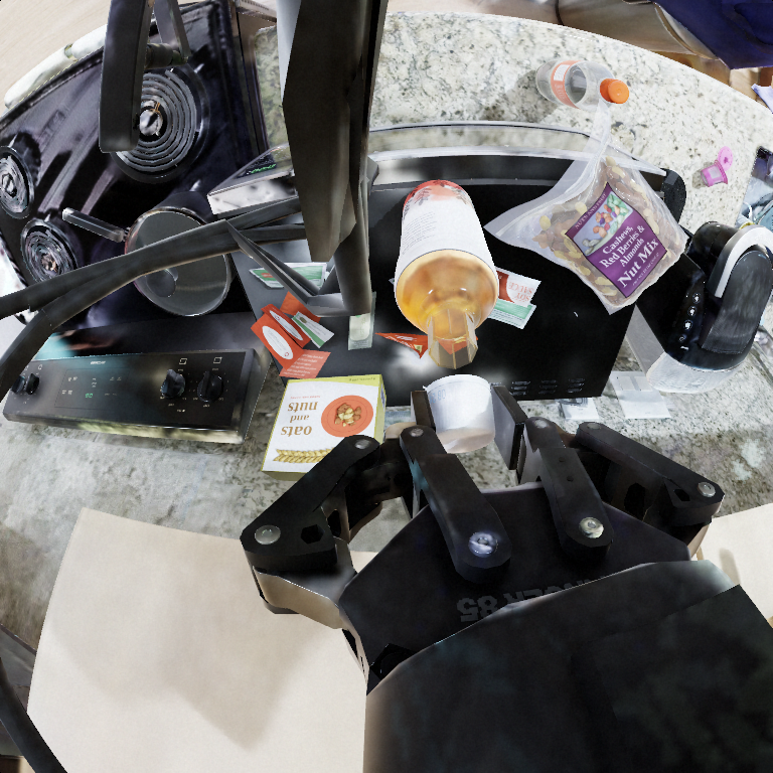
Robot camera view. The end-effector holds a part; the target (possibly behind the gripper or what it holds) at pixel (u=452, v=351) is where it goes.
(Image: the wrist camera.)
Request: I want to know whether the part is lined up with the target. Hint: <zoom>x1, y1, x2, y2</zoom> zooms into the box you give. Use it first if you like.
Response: <zoom>360, 310, 540, 490</zoom>
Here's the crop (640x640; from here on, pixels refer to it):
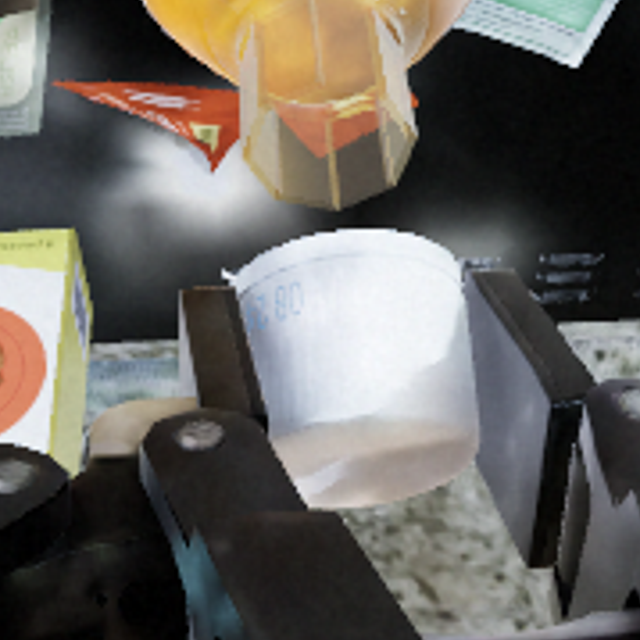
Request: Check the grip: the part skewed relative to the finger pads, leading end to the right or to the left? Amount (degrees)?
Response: Right, 1 degree
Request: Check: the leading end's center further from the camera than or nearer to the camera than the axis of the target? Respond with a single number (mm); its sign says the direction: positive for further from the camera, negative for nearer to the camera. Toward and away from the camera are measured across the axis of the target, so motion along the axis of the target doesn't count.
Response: -0.9
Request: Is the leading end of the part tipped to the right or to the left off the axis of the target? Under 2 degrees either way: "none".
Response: none
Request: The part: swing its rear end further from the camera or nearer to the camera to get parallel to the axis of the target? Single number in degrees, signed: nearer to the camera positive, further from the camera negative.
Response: 12
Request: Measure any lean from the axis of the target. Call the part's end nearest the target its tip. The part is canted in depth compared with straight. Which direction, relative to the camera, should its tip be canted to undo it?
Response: Away from the camera
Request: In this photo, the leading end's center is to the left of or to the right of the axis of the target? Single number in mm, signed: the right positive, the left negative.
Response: -0.2
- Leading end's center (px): (344, 293)
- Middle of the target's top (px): (329, 149)
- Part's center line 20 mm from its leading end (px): (359, 435)
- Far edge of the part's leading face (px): (350, 347)
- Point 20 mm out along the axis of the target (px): (340, 248)
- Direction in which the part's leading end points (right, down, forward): [0.00, -0.86, 0.52]
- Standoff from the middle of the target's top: 28.8 mm
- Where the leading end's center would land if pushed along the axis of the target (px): (327, 144)
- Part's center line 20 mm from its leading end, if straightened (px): (357, 418)
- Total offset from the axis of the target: 0.9 mm
